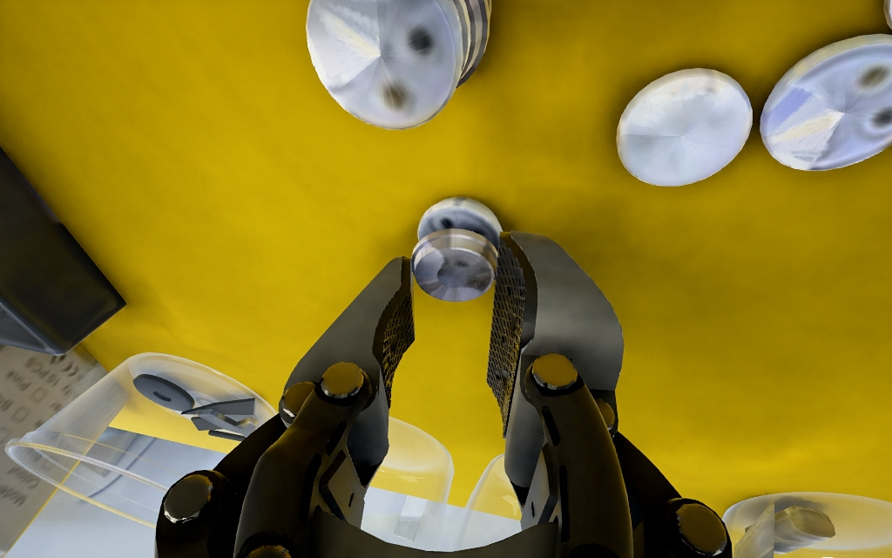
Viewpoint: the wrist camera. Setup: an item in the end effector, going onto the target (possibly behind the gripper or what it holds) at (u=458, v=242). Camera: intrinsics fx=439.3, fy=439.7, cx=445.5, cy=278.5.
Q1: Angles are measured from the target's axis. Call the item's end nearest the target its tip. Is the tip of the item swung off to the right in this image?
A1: No.
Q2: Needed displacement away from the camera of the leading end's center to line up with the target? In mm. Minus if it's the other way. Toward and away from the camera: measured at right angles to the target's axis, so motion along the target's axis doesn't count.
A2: -3.9
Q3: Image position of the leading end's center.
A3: [455, 260]
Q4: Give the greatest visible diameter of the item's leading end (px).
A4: 87
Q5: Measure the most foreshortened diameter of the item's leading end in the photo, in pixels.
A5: 62
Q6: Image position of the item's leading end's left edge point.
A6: [412, 252]
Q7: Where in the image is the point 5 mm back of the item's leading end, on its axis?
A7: [454, 272]
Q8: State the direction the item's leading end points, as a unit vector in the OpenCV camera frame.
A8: [0.05, -0.74, 0.68]
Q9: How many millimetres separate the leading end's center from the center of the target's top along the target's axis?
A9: 3.8 mm
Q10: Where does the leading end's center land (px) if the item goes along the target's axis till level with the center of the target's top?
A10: [457, 252]
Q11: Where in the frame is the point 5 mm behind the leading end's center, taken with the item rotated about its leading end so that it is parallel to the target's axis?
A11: [451, 271]
